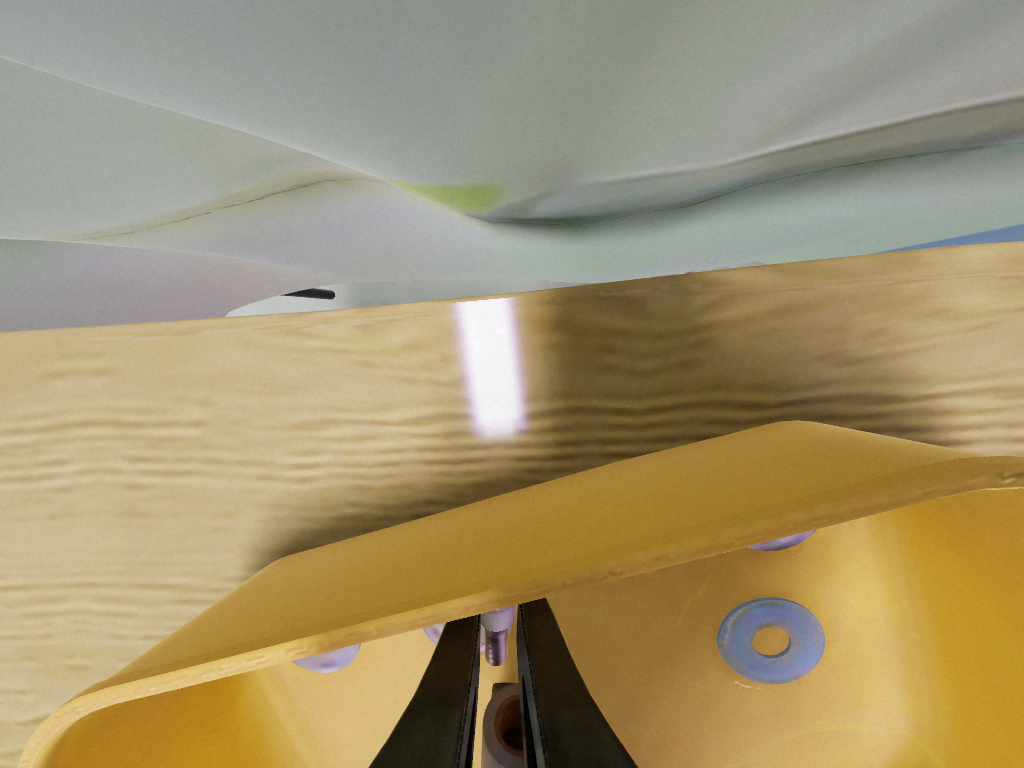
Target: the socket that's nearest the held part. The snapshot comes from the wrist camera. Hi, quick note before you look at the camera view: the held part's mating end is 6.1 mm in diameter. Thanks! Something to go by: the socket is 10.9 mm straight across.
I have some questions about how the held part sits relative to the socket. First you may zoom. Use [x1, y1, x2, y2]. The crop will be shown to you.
[400, 550, 610, 760]
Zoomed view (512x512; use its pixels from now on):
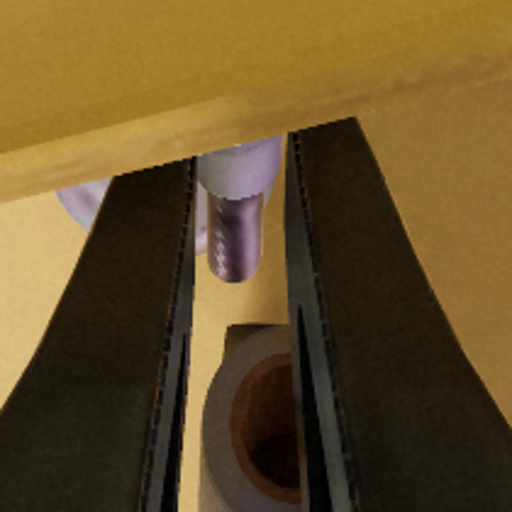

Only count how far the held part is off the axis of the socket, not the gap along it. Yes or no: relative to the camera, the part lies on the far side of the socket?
Yes

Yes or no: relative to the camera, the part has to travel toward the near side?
Yes

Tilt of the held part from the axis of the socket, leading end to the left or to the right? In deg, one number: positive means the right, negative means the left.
1

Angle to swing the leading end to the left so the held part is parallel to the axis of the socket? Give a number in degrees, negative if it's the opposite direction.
1

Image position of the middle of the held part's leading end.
(234, 257)

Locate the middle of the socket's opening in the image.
(292, 423)

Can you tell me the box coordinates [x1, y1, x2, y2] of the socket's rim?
[241, 365, 343, 487]

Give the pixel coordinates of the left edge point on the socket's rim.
(240, 417)

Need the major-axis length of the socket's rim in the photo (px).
124 px

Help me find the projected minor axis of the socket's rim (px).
101 px

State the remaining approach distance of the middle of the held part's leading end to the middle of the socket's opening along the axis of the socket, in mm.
12.3 mm

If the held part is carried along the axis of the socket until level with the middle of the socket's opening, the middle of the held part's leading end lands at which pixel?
(230, 327)

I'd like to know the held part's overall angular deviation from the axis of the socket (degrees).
1°
